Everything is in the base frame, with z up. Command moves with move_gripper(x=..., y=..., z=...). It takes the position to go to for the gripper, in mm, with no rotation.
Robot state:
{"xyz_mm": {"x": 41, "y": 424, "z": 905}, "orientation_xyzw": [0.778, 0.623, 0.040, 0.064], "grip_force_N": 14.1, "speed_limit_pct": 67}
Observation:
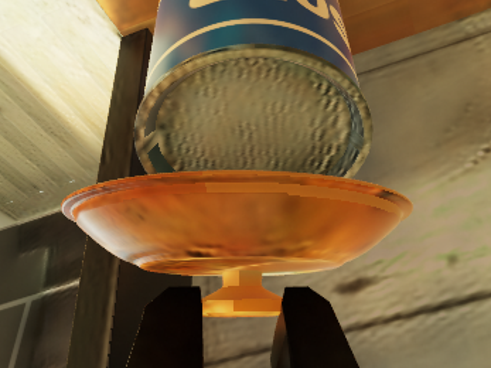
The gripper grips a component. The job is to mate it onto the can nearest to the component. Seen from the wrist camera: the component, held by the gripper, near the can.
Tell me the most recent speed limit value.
67%

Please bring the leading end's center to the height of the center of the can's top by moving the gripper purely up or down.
move_gripper(x=41, y=424, z=880)

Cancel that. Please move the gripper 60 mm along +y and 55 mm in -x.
move_gripper(x=-14, y=484, z=905)
